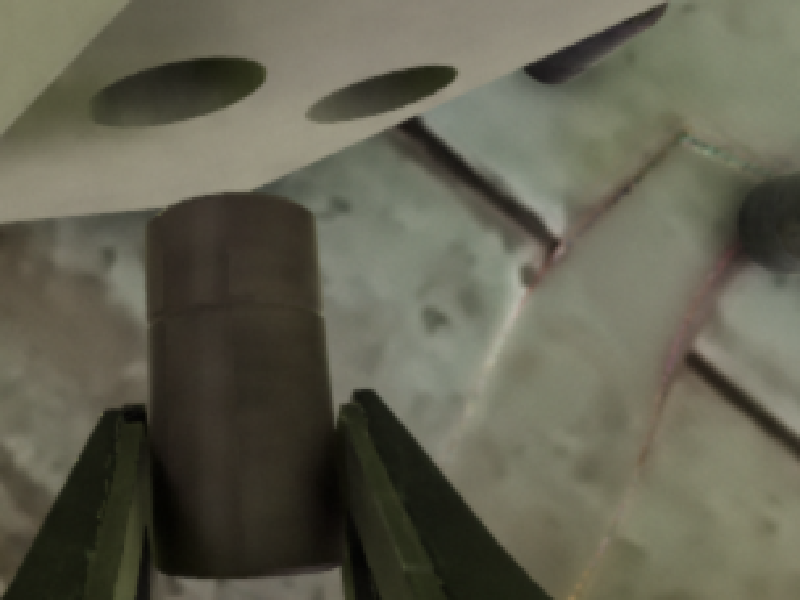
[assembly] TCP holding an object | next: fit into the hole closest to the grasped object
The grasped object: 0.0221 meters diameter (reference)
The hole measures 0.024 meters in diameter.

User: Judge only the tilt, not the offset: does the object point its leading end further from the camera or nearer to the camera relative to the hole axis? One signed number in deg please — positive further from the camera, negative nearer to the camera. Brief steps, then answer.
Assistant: If it were straight, the object would be seen about 82° from end-on
It's seen about 70° from end-on
Its back end leans 82 - 70 = 12° nearer to the camera, so its leading end points further from the camera
So: 12
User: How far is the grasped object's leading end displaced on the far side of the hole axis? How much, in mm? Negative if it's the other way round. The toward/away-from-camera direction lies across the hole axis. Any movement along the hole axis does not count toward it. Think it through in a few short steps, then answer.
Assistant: Leading end at (229, 222), hole at (176, 95)
Gap along the axis ≈ 17.7 mm
Pushed straight in, it lands at (200, 90)
Its miss has a component of 0.1 px nearer to the camera
Scale that way ≈ 2.42 px/mm
Offset = 0.1 / 2.42 = 0.0 mm
So: 0.0
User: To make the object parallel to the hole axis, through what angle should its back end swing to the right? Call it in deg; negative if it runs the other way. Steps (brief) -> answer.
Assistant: Leading end at (229, 222)
30 mm back along its center line: (243, 458)
If it were straight, that would be at (278, 450)
The difference has a component of 36.0 px to the left
At about 8.1 px/mm, that's 36.0 / 8.1 = 4.4 mm
Its back end leans asin(4.4 / 30) = 8° that way, so its leading end points to the right
So: 8
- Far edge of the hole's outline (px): (183, 121)
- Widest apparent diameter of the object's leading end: 173 px
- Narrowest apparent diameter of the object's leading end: 61 px
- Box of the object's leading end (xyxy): [143, 188, 316, 249]
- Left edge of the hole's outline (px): (86, 116)
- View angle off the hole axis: 72°
